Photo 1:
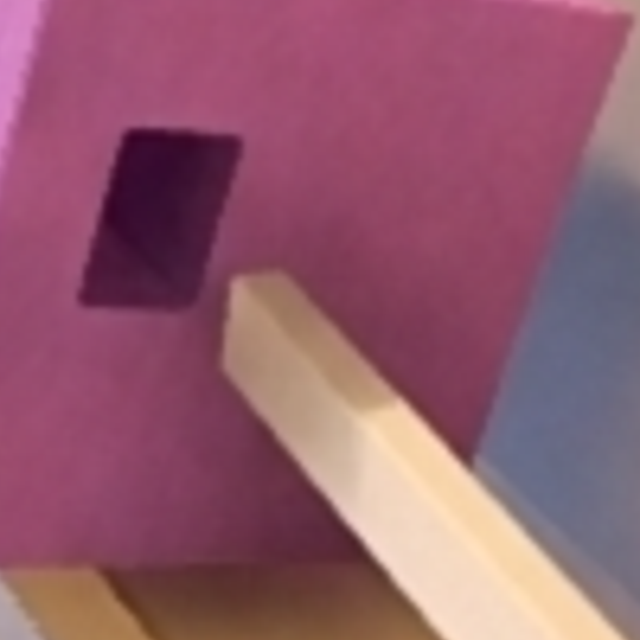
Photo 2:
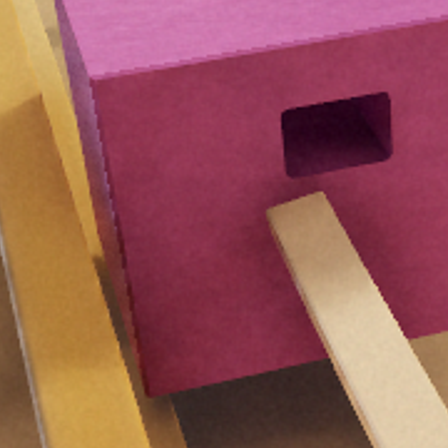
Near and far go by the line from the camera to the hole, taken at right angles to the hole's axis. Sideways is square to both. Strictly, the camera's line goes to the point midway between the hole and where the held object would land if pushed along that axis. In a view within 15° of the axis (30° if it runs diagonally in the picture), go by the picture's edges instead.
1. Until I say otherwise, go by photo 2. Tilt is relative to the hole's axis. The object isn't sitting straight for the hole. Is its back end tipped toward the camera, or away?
Toward
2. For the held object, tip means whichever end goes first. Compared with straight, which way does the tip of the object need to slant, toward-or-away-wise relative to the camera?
Toward the camera
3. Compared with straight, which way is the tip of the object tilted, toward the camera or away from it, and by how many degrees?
Away from the camera, 2°
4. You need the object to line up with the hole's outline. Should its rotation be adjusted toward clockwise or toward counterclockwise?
It should be adjusted toward clockwise.
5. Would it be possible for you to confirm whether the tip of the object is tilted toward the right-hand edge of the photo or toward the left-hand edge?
It is tilted toward the left-hand edge.
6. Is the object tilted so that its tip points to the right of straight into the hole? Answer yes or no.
no
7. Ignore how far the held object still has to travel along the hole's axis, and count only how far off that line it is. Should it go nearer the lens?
Yes
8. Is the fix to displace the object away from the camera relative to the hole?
No
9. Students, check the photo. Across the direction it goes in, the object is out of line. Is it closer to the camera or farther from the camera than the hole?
Farther
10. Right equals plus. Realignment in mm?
7.0 mm
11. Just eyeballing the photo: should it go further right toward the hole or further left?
It should go further right.
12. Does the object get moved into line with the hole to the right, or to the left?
right
